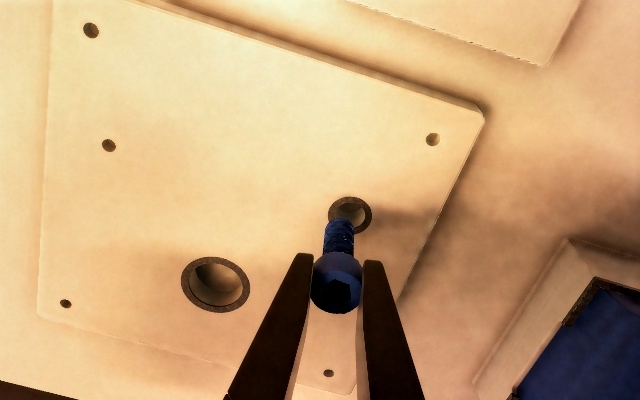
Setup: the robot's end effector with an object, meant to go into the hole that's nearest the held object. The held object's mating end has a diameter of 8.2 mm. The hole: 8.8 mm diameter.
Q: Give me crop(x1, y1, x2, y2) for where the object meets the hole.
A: crop(260, 190, 400, 330)
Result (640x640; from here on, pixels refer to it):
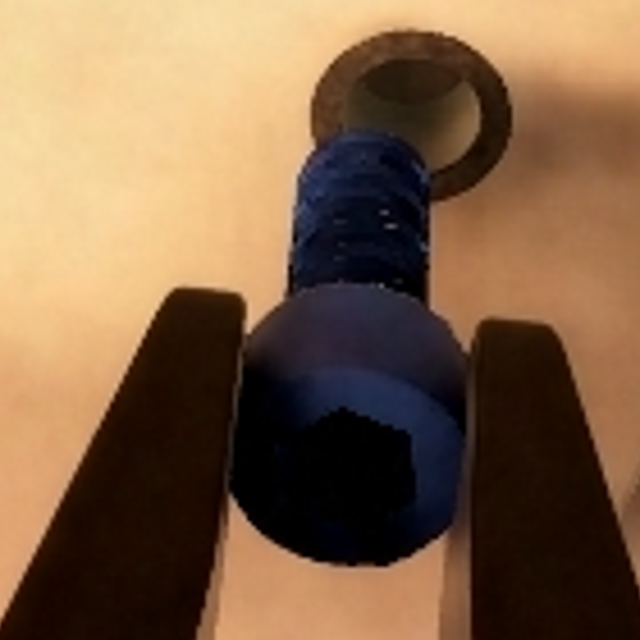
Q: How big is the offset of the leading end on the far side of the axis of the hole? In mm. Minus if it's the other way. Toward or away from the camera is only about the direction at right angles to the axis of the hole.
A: 1.8
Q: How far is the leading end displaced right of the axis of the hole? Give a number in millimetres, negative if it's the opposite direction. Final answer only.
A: -2.9
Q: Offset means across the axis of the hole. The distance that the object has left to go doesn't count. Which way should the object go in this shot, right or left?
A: It should go right.
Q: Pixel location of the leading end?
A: [363, 186]
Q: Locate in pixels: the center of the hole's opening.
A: [410, 119]
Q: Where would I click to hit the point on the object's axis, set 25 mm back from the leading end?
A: [352, 441]
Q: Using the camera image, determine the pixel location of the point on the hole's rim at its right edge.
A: [481, 120]
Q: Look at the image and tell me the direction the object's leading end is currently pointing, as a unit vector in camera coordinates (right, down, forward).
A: [0.06, -0.47, 0.88]
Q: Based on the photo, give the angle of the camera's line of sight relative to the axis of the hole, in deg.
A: 30°
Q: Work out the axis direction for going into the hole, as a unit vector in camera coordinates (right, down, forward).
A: [0.05, -0.47, 0.88]
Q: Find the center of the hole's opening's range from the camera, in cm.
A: 14.5 cm
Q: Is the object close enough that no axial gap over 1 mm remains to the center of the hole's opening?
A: no
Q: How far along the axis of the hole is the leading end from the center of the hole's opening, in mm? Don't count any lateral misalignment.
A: 5.1 mm
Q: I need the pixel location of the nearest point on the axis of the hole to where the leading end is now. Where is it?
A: [410, 161]
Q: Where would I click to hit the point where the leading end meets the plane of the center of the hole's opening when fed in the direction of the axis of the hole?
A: [364, 144]
